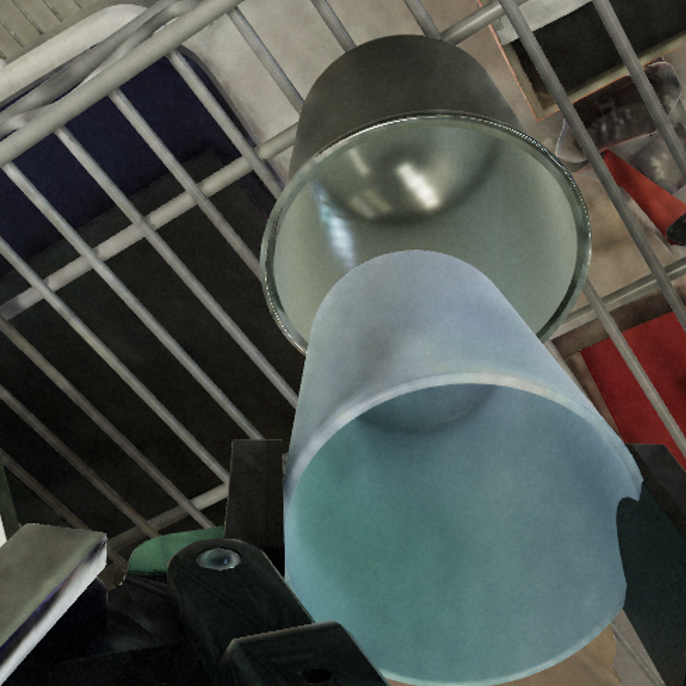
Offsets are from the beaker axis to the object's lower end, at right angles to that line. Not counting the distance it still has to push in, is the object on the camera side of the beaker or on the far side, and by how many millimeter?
On the camera side, 9 mm.
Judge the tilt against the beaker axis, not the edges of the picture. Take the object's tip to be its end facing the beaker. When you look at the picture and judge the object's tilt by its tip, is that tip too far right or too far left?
The tip is too far left.
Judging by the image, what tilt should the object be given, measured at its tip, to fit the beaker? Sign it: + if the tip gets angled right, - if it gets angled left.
3°
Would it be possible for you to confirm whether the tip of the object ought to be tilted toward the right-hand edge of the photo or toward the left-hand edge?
It ought to be tilted toward the right-hand edge.
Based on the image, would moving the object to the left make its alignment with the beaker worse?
Yes
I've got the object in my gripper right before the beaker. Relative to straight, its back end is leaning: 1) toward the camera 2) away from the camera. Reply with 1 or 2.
1
